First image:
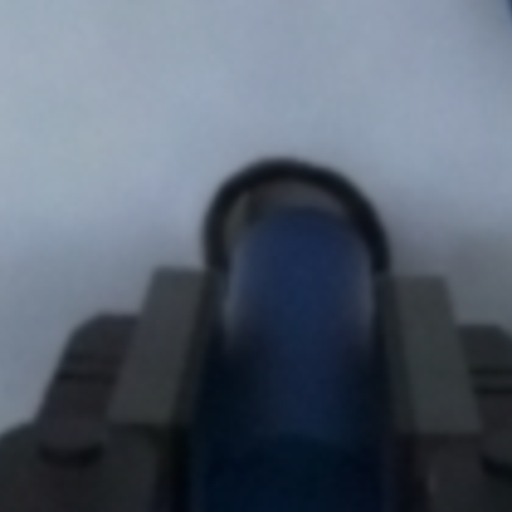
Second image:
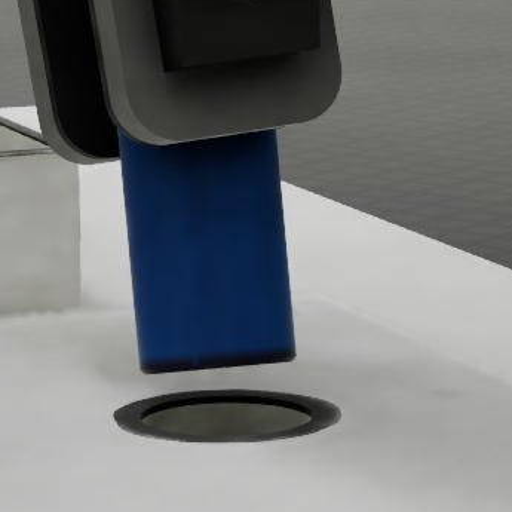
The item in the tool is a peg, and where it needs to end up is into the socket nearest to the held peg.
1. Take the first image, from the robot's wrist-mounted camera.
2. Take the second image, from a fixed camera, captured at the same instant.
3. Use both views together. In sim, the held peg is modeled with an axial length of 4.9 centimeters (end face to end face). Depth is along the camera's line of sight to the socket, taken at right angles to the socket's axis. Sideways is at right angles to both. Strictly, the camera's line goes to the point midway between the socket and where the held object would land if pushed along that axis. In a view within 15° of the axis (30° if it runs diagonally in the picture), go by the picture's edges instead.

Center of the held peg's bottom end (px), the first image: [301, 267]
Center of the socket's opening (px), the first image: [293, 250]
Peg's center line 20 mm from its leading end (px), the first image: [298, 352]
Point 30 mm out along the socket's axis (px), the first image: [216, 370]
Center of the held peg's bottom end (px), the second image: [218, 368]
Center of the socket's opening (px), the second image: [226, 415]
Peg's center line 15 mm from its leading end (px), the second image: [204, 217]
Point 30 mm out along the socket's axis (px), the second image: [222, 113]
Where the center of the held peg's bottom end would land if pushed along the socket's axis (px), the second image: [219, 411]
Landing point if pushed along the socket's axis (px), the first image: [310, 252]

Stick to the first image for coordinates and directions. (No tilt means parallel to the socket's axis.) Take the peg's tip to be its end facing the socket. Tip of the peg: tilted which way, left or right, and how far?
12° to the left

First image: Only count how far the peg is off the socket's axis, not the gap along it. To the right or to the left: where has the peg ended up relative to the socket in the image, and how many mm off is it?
To the right, 1.8 mm
